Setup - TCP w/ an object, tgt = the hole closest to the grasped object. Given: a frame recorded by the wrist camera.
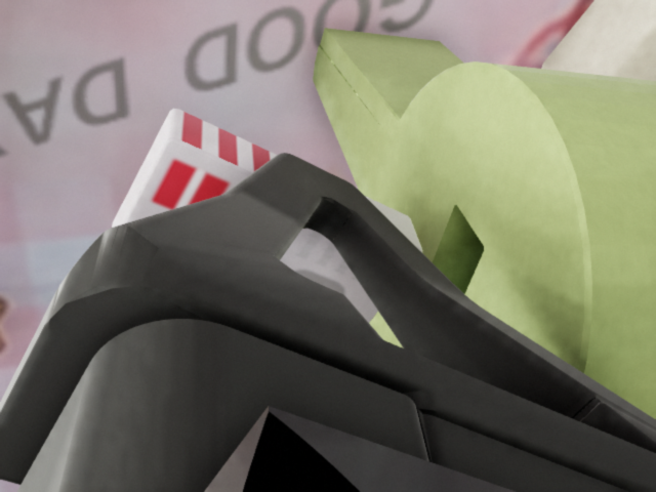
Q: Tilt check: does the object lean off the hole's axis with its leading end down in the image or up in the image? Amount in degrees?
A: down, 21 degrees
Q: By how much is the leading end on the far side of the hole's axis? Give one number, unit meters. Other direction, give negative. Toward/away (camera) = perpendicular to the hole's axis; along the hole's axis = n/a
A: -0.0006
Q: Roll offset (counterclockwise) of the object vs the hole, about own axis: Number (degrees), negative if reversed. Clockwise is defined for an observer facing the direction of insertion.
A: 2
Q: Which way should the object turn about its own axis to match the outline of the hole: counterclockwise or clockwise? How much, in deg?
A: clockwise, 2 degrees
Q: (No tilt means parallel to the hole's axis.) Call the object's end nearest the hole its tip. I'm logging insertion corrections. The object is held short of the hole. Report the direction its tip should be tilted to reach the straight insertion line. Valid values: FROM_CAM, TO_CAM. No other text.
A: TO_CAM
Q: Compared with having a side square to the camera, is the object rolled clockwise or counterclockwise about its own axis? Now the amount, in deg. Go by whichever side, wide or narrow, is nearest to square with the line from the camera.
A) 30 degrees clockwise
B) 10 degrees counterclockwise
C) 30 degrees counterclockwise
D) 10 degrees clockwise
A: A
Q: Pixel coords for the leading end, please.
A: (379, 285)
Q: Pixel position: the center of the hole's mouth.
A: (445, 282)
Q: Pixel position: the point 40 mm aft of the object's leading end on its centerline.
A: (172, 199)
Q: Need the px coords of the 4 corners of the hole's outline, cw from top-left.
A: (455, 203), (485, 248), (436, 358), (412, 311)
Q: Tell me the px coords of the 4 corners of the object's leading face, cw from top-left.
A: (412, 216), (426, 252), (347, 353), (339, 315)
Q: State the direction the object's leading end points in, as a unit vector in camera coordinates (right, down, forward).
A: [0.85, 0.36, 0.38]
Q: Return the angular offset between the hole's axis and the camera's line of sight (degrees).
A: 61 degrees
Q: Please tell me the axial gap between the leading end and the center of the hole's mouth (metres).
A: 0.0137 m
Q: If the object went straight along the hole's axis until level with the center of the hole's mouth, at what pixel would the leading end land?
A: (447, 285)
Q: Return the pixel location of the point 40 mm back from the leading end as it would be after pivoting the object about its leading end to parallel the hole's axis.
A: (152, 287)
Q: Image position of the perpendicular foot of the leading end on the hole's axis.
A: (378, 283)
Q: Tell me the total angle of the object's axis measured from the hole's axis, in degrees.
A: 21 degrees
